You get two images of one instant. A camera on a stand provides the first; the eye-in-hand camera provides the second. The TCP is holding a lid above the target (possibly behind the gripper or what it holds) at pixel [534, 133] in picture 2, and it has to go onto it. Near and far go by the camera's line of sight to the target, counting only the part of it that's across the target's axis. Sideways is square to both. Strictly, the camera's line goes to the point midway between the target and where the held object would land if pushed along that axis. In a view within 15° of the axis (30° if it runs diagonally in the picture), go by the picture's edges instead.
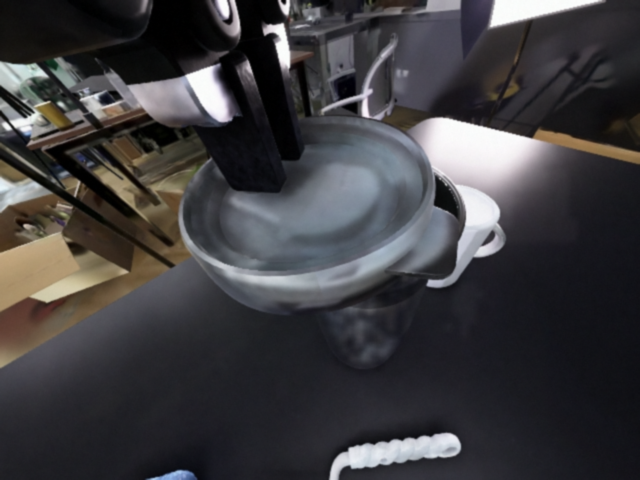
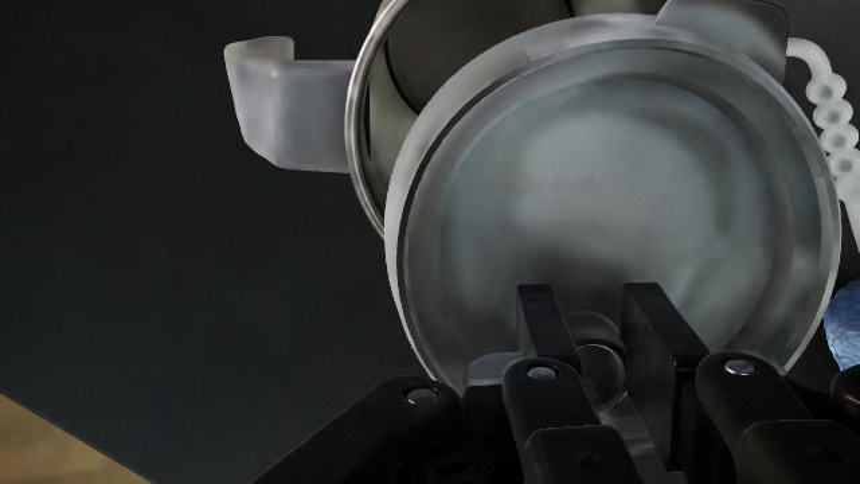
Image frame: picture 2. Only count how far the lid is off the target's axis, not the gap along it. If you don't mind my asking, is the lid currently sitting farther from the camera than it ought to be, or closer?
farther
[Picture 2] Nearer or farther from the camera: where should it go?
nearer
